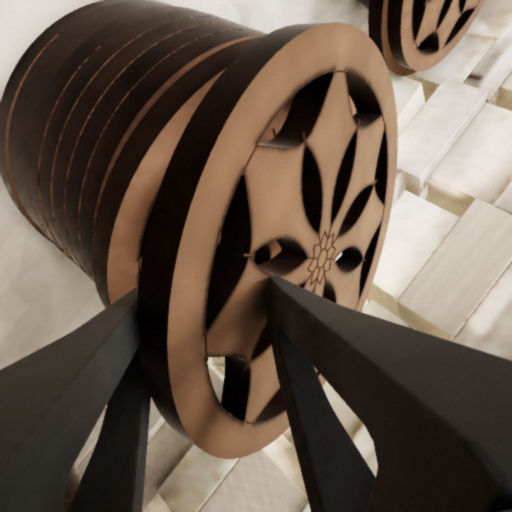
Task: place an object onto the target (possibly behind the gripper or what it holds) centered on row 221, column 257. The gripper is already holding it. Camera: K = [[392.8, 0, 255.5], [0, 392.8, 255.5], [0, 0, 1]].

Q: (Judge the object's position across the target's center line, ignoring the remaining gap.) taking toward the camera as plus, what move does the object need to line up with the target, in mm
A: -16.7 mm
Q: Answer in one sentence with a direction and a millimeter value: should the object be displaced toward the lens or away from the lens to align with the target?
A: It should be displaced 16.7 mm away from the lens.
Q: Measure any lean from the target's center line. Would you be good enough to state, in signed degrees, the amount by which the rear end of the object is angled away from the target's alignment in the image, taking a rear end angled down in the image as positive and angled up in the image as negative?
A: -16°
